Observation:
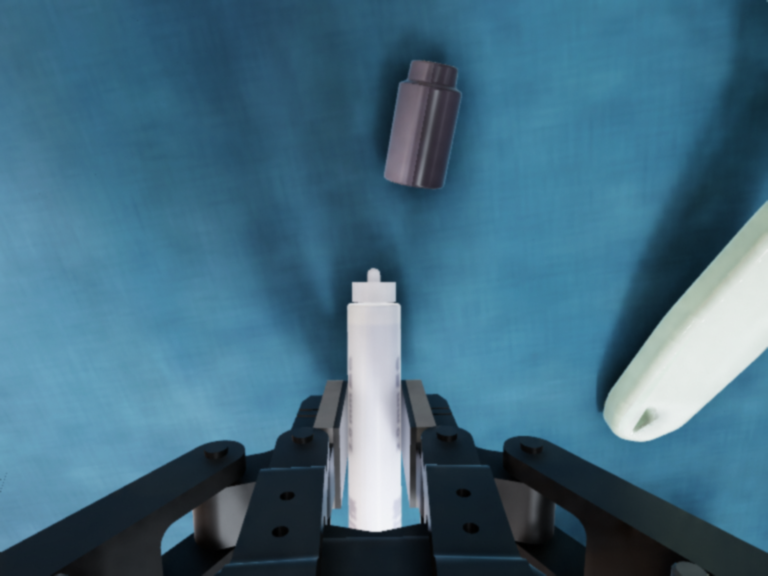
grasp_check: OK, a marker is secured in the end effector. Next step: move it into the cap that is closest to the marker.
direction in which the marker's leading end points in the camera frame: [0.00, -1.00, -0.02]
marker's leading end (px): [373, 268]
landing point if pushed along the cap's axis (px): [388, 178]
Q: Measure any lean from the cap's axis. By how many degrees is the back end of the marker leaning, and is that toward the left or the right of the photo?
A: 10.1°, toward the right.
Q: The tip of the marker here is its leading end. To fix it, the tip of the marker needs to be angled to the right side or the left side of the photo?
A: It needs to be angled to the right side.
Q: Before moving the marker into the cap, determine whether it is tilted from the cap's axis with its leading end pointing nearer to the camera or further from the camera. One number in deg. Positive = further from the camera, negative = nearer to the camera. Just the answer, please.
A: +20.8
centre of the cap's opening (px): [413, 182]
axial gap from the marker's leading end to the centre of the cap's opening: 28.6 mm
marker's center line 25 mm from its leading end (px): [374, 346]
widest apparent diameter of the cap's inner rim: 51 px
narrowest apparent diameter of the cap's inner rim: 8 px
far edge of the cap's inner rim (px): [413, 178]
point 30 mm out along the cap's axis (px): [396, 276]
